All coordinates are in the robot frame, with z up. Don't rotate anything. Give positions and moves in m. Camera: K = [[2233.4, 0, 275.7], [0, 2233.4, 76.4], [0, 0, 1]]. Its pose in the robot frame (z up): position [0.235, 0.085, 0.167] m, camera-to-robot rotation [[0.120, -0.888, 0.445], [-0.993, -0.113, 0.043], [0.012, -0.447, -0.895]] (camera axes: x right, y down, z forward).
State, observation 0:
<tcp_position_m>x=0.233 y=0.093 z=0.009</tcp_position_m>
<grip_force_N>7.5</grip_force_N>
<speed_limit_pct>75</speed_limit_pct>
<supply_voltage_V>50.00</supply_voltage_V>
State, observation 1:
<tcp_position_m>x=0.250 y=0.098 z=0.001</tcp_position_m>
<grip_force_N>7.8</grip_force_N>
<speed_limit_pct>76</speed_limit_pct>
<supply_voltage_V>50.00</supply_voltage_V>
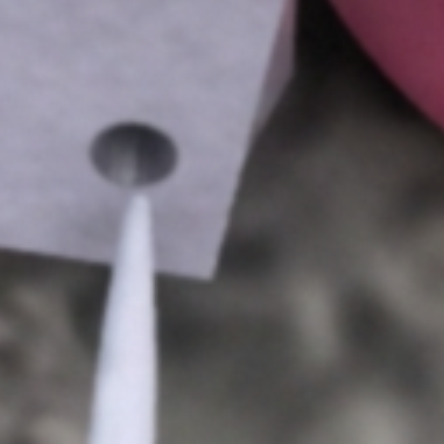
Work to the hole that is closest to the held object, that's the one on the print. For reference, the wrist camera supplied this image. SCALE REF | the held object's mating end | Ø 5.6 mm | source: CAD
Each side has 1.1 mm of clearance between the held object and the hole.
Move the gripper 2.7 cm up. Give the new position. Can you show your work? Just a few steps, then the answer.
Now at x=0.250 y=0.098 z=0.001
Move by x=0.000 y=0.000 z=0.027
x: 0.250 + 0.000 = 0.250
y: 0.098 + 0.000 = 0.098
z: 0.001 + 0.027 = 0.028
=> x=0.250 y=0.098 z=0.028
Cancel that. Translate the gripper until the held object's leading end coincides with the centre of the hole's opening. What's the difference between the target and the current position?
x=0.003 y=0.001 z=0.005
